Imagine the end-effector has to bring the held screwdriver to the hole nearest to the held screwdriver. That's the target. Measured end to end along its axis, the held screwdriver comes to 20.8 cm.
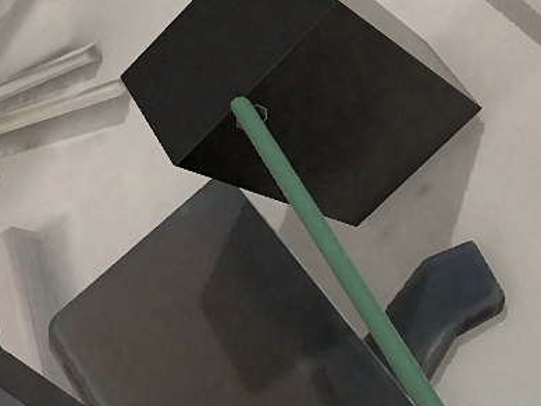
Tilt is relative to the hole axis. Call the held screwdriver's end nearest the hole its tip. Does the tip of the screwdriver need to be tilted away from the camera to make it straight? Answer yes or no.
no

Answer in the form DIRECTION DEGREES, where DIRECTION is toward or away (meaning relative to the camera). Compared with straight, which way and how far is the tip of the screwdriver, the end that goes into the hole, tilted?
away 11

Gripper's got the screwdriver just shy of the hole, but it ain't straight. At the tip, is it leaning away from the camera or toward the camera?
Away

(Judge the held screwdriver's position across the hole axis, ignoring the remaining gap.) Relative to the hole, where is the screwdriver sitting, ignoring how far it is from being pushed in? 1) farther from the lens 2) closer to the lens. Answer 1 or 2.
2
